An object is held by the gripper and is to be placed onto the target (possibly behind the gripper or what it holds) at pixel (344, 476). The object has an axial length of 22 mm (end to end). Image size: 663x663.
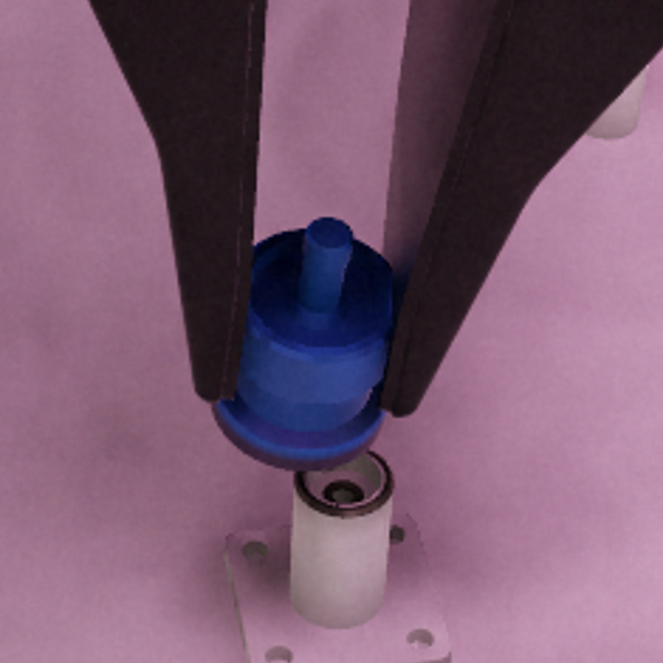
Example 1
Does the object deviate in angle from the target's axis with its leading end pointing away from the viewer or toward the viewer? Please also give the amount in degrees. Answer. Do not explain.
away, 9°
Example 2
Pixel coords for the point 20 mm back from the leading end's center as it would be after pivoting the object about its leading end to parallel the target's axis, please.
(306, 219)
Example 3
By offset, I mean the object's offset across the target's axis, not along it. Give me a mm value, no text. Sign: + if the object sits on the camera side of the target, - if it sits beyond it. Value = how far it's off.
-1.6
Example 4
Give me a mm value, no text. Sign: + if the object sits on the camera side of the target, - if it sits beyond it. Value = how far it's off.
-1.6
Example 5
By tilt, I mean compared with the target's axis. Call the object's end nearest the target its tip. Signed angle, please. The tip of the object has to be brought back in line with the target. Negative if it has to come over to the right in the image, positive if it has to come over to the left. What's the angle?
-5°
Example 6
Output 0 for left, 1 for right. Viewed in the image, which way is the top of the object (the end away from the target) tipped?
1
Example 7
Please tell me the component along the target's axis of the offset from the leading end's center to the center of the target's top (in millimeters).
6.7 mm
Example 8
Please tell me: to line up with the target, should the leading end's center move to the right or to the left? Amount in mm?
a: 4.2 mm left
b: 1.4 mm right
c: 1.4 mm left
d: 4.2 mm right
d
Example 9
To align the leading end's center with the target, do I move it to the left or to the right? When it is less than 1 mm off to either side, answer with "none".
right
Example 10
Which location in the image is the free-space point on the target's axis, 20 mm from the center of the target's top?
(355, 301)
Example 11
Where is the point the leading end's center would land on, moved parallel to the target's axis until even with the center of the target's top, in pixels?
(295, 460)
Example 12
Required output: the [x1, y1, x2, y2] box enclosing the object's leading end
[209, 333, 385, 476]
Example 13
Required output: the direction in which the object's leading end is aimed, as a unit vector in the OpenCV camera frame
[-0.21, 0.56, 0.80]
